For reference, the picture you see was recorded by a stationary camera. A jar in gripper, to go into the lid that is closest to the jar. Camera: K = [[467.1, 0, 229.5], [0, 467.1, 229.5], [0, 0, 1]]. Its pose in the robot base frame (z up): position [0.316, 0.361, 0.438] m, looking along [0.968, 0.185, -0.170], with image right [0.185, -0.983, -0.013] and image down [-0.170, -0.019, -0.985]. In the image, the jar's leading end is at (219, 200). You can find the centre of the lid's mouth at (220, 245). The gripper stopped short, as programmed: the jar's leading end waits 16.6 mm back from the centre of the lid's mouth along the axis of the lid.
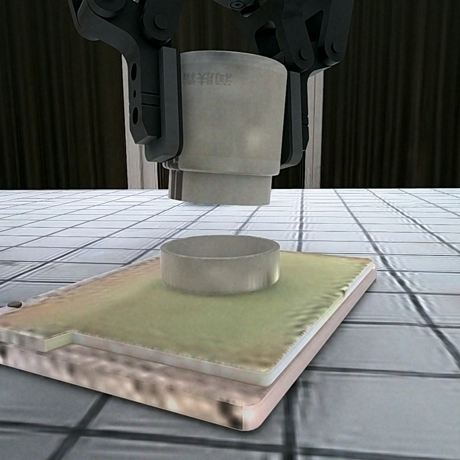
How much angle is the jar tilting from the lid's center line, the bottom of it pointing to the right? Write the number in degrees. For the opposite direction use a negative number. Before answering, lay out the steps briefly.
Bottom at (219, 200)
50 mm back along its center line: (226, 74)
If it were straight, that would be at (217, 73)
The difference has a component of 9.9 px to the right
At about 2.53 px/mm, that's 9.9 / 2.53 = 3.9 mm
Its rear end leans asin(3.9 / 50) = 4° that way, so its bottom points to the left
Answer: -4

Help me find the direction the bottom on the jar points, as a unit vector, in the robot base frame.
[-0.05, 0.07, -1.00]

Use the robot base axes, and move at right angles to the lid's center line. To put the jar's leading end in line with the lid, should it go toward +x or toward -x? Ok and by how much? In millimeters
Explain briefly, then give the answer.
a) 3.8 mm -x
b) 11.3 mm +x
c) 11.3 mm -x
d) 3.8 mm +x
Move to the right ≈ 0.0 mm, along [0.21, -0.98, 0.00]
Move away from the viewer ≈ -11.5 mm, along [0.98, 0.21, 0.00]
x: 0.0 × 0.21 + -11.5 × 0.98 = -11.3 mm
Answer: c

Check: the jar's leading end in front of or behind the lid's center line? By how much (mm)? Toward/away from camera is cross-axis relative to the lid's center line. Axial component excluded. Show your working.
Bottom at (219, 200), lid at (220, 245)
Gap along the axis ≈ 16.6 mm
Pushed straight in, it lands at (219, 239)
Its miss has a component of 5.6 px away from the viewer
Scale that way ≈ 0.48 px/mm
Offset = 5.6 / 0.48 = 11.7 mm
Answer: behind, 11.7 mm

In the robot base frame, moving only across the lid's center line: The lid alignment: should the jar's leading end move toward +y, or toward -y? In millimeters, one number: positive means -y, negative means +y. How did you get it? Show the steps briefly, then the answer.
Move to the right ≈ 0.0 mm, along [0.21, -0.98, 0.00]
Move away from the viewer ≈ -11.5 mm, along [0.98, 0.21, 0.00]
y: 0.0 × -0.98 + -11.5 × 0.21 = -2.4 mm
Answer: 2.4

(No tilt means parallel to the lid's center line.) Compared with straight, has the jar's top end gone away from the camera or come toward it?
Away

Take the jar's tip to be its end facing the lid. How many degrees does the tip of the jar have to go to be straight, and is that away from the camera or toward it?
2°, away from the camera
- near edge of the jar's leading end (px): (219, 204)
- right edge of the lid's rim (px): (274, 244)
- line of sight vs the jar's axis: 86°
